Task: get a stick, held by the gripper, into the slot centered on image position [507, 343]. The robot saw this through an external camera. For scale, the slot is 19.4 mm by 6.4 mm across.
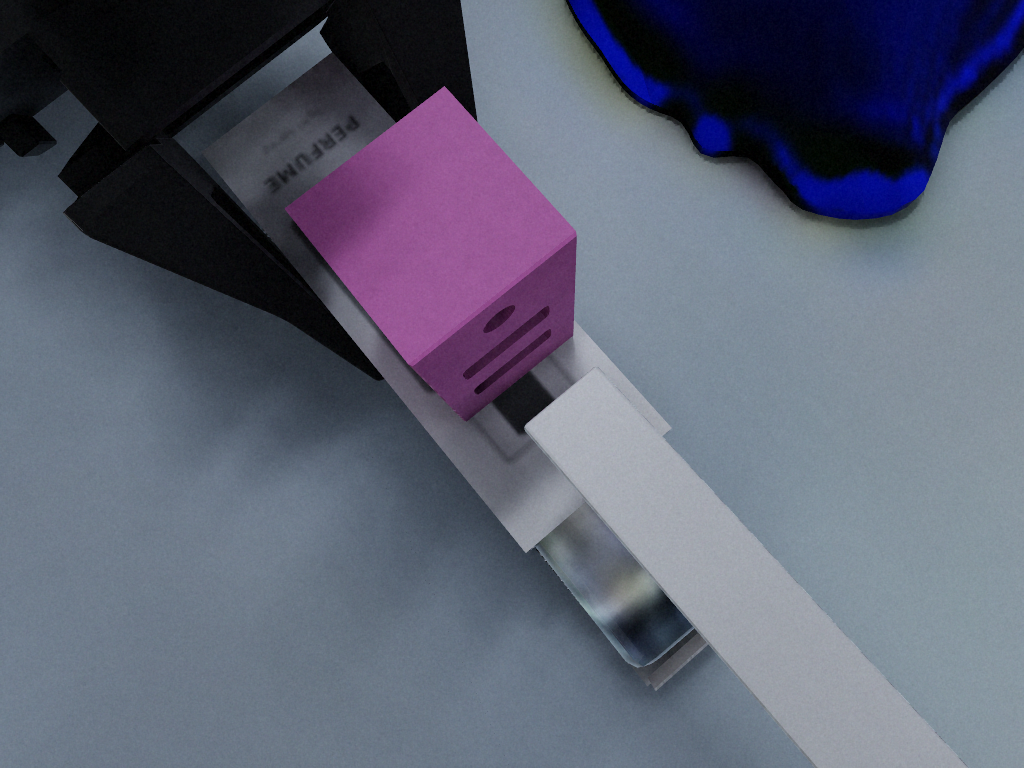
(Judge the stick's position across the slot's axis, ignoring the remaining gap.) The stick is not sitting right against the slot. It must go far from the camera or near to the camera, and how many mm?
Far from the camera, by 5.5 mm.
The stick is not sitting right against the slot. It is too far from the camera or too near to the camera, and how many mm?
Too near to the camera, by 5.5 mm.
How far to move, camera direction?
5.5 mm away from the camera.
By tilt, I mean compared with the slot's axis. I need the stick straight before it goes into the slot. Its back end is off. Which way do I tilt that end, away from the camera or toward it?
Away from the camera.
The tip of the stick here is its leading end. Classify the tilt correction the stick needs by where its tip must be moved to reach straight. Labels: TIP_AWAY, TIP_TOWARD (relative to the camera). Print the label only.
TIP_TOWARD
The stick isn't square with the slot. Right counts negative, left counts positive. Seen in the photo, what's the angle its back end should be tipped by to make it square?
2°
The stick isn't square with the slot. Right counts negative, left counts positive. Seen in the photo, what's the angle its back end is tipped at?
-2°
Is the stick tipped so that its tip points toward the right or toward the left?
Its tip points toward the left.
